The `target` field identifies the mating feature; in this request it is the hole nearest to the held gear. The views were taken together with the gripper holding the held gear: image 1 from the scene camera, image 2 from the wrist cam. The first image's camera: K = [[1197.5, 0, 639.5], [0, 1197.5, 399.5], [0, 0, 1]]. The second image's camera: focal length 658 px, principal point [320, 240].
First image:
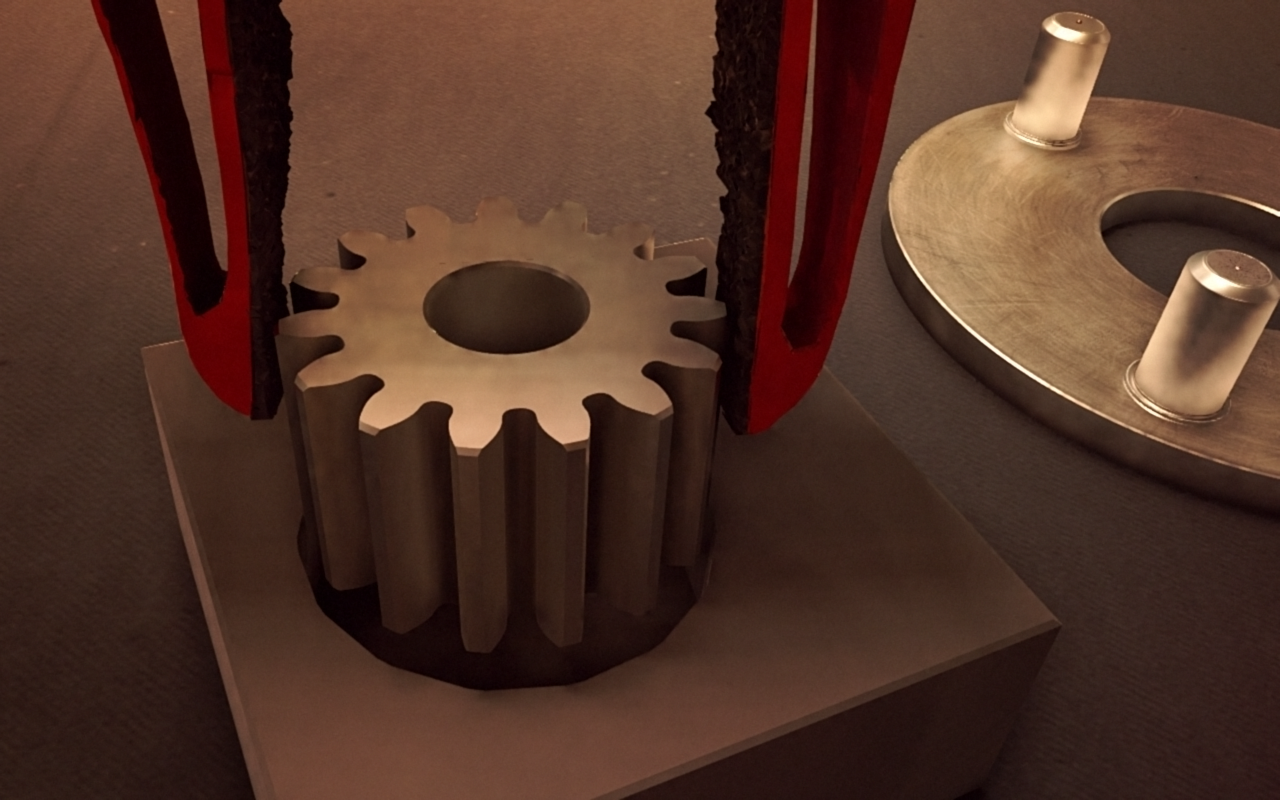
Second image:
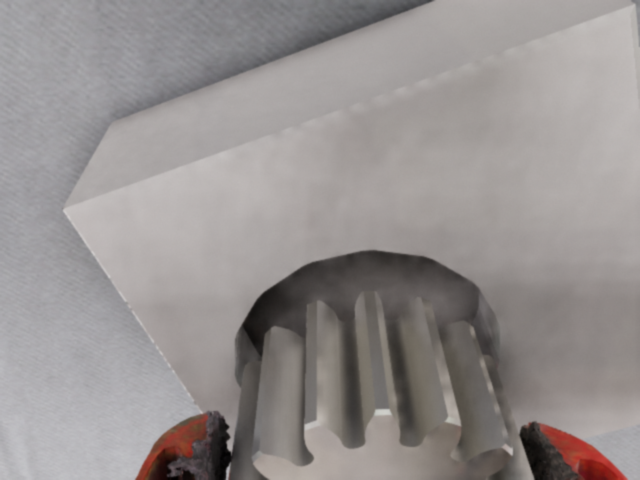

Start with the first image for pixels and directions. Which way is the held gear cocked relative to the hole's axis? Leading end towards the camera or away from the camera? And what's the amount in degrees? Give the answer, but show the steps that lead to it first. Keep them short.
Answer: Leading end at [510, 500]
20 mm back along its center line: [507, 349]
If it were straight, that would be at [515, 354]
The difference has a component of 4.7 px away from the camera
At about 6.41 px/mm, that's 4.7 / 6.41 = 0.7 mm
Its back end leans asin(0.7 / 20) = 2° that way, so its leading end points towards the camera
Answer: 2° towards

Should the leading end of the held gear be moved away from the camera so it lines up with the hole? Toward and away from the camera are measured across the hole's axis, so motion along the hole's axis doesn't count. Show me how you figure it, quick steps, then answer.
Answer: The first image: leading end at [510, 500], hole at [511, 518]
The second image: leading end at [368, 392], hole at [367, 361]
Let g be the gap along the axis, d the offset away from the first image's camera, and s the offset to the right in the first image
s ≈ -0.1 mm
In the first image it looks 2.0 mm out along the axis: 0.69 g + 0.72 d = 2.0
In the second image it looks 5.2 mm out along the axis: 0.69 g - 0.71 d + 0.14 s = 5.2
Solving: g = 5.2 mm, d = -2.2 mm
Answer: Yes

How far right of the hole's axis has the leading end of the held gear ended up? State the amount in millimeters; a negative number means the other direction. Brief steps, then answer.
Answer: Leading end at [510, 500], hole at [511, 518]
Gap along the axis ≈ 5.2 mm
Pushed straight in, it lands at [509, 533]
Its miss has a component of 1.3 px left
Scale that way ≈ 9.07 px/mm
Offset = 1.3 / 9.07 = 0.1 mm
Answer: -0.1
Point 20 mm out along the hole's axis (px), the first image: [515, 380]
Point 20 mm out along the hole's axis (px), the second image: [380, 456]
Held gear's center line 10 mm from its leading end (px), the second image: [372, 438]
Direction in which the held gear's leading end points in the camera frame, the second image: [0.00, -0.51, 0.86]
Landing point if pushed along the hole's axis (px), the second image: [365, 370]

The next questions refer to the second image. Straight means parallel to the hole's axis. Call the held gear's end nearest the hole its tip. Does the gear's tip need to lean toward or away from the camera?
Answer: It needs to lean toward the camera.

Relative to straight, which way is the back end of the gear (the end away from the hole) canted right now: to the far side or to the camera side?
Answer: Camera side

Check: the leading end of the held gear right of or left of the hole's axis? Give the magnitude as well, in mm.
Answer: 0.6 mm left

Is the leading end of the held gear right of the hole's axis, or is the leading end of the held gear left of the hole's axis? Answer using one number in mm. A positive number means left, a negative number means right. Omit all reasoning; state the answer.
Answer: +0.6
